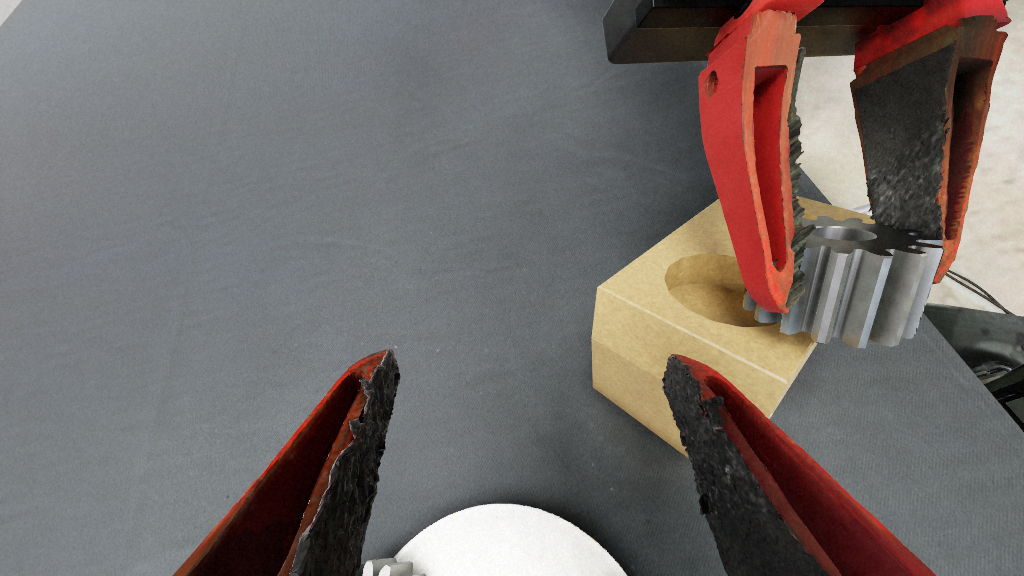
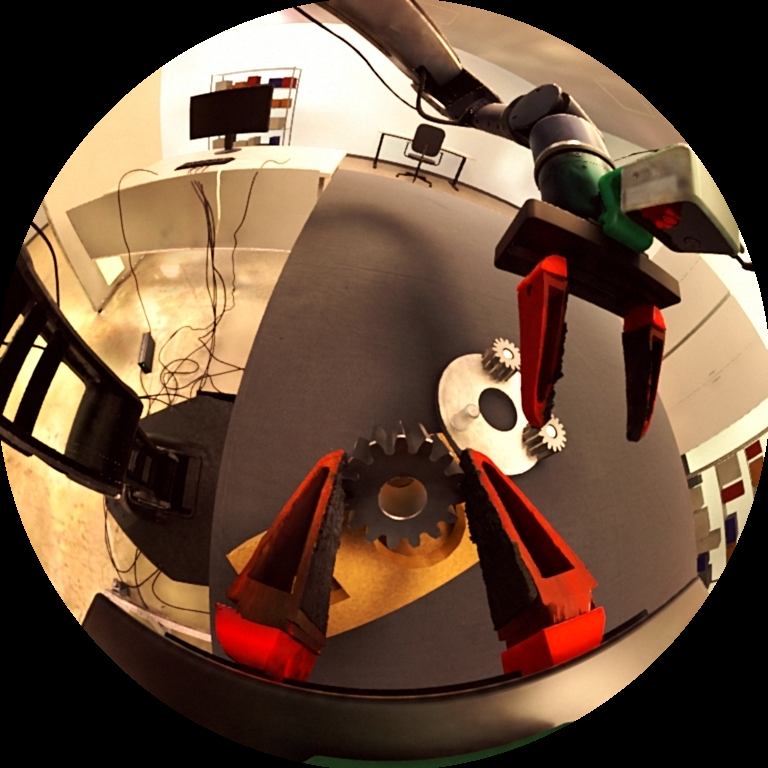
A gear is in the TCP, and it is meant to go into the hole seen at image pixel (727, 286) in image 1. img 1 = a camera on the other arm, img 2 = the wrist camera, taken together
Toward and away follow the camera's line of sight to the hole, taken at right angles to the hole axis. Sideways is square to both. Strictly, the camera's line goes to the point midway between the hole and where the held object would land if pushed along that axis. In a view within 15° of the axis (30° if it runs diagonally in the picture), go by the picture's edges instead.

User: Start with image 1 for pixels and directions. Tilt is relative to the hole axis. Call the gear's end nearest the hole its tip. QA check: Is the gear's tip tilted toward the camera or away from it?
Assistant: The tip is tilted 11.4° toward the camera.
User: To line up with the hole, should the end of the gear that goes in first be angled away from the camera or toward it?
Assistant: away
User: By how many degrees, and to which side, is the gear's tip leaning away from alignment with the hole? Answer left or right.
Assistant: 10.2 degrees, right
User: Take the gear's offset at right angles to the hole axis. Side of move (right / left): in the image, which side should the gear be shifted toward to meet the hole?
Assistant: Left
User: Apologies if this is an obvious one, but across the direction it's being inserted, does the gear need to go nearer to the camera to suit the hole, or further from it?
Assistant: further
